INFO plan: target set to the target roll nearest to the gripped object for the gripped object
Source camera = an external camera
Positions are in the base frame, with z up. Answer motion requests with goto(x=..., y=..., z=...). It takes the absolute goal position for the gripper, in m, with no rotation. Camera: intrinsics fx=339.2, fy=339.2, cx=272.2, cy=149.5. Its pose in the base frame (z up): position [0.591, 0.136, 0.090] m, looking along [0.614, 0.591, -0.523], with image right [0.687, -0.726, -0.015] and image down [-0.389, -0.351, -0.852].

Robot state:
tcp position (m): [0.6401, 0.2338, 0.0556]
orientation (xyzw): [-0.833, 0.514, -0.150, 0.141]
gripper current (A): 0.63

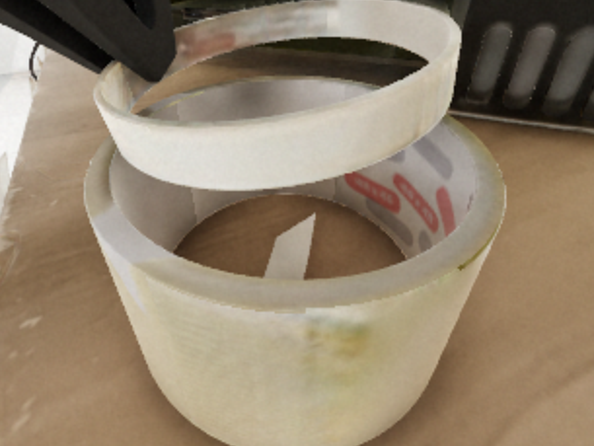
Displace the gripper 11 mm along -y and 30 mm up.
goto(x=0.6401, y=0.2228, z=0.0856)

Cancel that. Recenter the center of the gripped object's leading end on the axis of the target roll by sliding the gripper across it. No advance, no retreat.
goto(x=0.6299, y=0.2202, z=0.0556)
